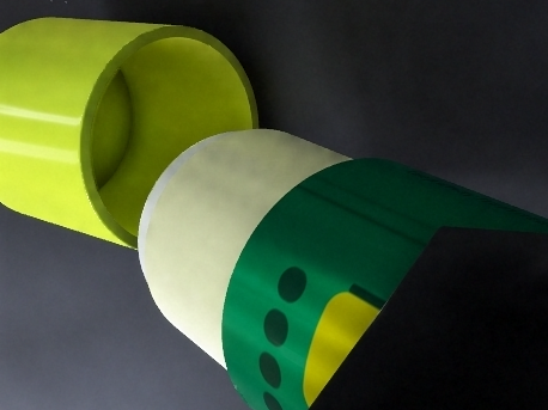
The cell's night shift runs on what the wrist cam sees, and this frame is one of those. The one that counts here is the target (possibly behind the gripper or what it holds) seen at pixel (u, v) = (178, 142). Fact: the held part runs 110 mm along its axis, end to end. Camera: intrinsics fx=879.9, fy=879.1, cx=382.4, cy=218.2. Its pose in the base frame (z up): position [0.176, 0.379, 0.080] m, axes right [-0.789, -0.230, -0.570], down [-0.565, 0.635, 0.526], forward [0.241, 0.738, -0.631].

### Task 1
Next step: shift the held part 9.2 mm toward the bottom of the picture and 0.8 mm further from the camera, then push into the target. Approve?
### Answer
Not yet. That move goes the wrong way. Tilt the held part's back end 8° toward the top of the picture and 12° further from the camera, pivoting on its leading end. Shift the held part 9.2 mm toward the top of the picture and 0.8 mm further from the camera. Then guide it straight in.

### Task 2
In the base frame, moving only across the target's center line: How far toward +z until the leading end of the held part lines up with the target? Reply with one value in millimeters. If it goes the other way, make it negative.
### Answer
-6.5

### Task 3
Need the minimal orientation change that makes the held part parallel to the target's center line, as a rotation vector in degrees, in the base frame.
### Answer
[7, -13, -1]

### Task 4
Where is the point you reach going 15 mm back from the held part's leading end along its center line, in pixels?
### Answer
(296, 265)

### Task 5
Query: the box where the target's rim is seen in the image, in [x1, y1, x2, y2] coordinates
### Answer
[90, 37, 252, 243]

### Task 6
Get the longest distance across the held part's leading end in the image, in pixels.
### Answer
200 px

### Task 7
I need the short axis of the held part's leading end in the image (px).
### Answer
165 px

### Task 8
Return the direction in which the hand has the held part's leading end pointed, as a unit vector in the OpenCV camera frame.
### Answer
[-0.62, -0.29, 0.73]

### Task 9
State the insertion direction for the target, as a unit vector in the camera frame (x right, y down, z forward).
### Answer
[-0.80, -0.18, 0.57]

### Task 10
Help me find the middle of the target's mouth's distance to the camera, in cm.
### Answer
12.1 cm

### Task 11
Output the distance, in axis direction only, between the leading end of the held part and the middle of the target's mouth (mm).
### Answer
13.4 mm

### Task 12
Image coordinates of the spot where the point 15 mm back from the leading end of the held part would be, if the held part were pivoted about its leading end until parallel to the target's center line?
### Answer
(321, 250)

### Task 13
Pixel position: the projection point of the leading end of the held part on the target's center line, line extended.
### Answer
(250, 155)

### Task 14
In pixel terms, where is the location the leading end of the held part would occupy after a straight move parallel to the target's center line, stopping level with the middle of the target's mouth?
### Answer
(159, 208)
